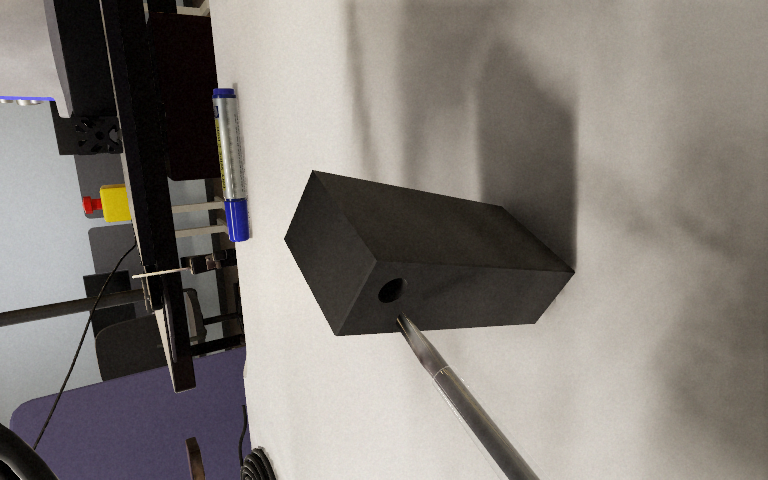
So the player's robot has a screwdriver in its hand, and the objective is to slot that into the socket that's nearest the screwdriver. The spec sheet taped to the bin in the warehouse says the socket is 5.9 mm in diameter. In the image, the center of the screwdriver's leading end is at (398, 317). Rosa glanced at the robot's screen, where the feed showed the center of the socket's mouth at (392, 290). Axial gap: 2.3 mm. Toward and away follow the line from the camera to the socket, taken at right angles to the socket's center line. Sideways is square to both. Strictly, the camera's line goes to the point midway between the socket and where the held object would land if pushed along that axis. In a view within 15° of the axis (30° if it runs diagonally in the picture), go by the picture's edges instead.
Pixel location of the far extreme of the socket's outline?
(398, 298)

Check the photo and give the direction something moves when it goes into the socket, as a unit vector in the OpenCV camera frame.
[-0.46, -0.60, 0.65]

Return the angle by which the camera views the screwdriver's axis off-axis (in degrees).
58 degrees

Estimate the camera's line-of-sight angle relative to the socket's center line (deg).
55 degrees

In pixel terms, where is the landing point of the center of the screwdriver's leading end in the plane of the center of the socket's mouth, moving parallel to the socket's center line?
(393, 309)

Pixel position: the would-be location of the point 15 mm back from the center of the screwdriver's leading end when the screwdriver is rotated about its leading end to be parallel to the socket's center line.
(443, 383)

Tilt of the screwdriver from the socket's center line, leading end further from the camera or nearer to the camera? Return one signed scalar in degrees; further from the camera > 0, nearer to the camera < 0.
0

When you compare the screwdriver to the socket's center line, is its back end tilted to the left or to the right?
right

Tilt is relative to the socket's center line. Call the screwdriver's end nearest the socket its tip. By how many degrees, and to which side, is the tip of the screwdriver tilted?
3° to the left

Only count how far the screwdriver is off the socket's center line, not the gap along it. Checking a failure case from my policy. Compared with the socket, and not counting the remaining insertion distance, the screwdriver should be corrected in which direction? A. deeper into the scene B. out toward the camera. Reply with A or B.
B

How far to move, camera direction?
4.9 mm toward the camera.
